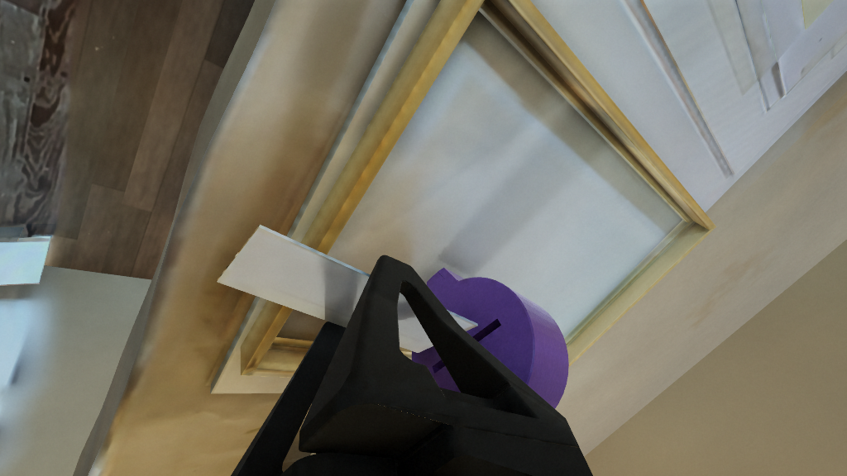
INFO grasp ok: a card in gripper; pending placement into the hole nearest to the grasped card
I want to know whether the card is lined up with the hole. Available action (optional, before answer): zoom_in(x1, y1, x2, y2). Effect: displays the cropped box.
zoom_in(140, 6, 610, 476)
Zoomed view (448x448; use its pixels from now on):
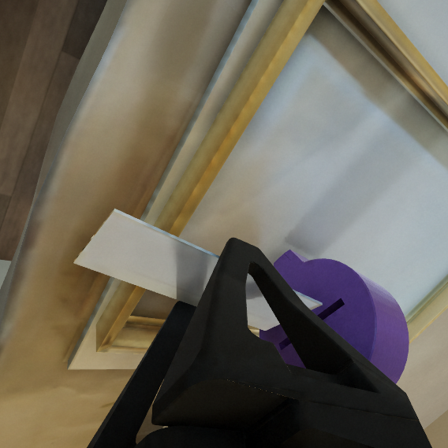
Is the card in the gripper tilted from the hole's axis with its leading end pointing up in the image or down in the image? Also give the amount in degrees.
down, 2°
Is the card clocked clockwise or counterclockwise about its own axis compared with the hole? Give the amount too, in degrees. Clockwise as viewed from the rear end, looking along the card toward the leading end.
clockwise, 17°
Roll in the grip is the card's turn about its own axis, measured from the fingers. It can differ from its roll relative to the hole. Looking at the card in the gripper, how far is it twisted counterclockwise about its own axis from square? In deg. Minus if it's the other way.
-16
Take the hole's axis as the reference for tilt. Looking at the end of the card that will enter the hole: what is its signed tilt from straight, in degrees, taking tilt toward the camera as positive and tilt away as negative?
11°
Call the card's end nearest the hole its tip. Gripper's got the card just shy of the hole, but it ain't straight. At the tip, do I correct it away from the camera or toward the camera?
Away
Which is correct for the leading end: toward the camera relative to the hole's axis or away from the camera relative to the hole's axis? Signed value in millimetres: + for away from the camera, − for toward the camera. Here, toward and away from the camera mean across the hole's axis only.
0.7
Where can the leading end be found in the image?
[292, 318]
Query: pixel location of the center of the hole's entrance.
[310, 325]
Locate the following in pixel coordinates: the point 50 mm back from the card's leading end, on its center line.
[204, 283]
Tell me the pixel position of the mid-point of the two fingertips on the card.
[215, 277]
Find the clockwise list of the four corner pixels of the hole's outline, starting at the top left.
[278, 343], [341, 297], [344, 304], [280, 350]
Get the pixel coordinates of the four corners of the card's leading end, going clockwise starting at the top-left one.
[265, 328], [323, 303], [323, 305], [265, 331]
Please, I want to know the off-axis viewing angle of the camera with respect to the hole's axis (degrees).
37°
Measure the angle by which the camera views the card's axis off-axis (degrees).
51°
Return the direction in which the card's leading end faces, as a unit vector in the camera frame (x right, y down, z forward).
[0.76, 0.43, 0.49]
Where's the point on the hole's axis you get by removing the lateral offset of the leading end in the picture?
[292, 319]
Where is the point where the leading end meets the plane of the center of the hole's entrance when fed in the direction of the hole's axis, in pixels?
[309, 323]
